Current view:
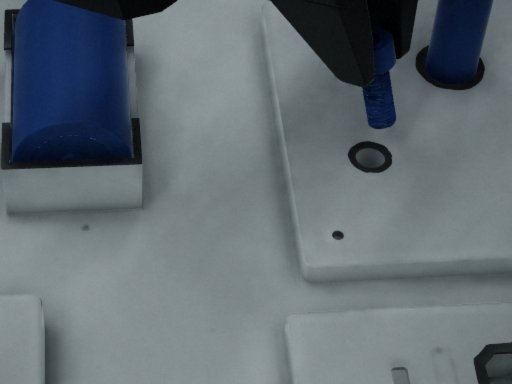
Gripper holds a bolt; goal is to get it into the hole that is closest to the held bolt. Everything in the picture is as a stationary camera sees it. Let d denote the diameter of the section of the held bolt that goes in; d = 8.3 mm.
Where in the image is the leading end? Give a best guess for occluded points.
(382, 121)
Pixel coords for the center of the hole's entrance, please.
(370, 156)
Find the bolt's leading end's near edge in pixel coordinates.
(380, 130)
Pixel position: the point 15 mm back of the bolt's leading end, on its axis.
(375, 79)
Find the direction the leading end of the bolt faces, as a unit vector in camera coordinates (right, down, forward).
[0.18, 0.77, 0.61]
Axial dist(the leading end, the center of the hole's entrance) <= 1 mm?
no
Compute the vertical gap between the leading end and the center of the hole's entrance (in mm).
11 mm
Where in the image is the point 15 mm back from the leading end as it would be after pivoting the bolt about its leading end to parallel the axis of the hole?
(389, 84)
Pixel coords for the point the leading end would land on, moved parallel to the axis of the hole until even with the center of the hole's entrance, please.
(377, 147)
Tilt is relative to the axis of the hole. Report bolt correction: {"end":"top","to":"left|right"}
{"end":"top","to":"right"}
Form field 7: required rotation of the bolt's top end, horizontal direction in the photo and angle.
Right, 16°
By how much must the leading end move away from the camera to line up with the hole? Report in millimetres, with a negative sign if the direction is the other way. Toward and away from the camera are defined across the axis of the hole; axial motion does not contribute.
-4
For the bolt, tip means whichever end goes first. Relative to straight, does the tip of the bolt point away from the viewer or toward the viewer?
toward
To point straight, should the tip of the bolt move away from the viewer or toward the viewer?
away
